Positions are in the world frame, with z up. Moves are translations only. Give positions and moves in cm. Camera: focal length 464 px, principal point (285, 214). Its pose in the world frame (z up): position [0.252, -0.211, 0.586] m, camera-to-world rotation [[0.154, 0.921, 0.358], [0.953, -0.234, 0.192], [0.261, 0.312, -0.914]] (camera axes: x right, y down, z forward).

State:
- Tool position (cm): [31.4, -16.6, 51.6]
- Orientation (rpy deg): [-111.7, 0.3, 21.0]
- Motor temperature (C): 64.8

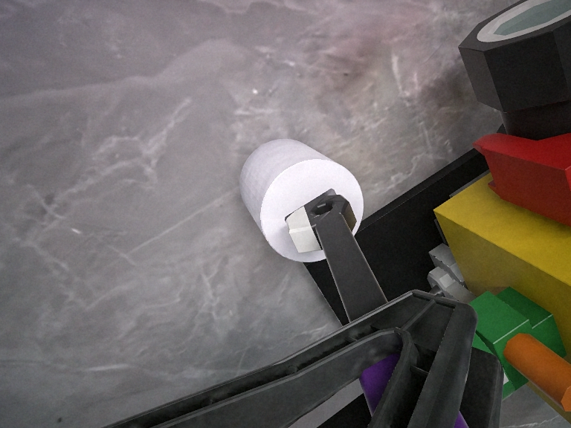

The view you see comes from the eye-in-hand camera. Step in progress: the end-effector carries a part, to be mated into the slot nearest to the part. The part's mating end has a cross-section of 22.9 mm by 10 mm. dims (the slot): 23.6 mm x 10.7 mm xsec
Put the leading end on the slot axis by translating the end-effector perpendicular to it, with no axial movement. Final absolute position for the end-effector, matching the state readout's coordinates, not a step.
[32.1, -16.3, 51.6]

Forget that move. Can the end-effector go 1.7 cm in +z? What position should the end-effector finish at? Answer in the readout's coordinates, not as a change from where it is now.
[31.4, -16.6, 53.3]
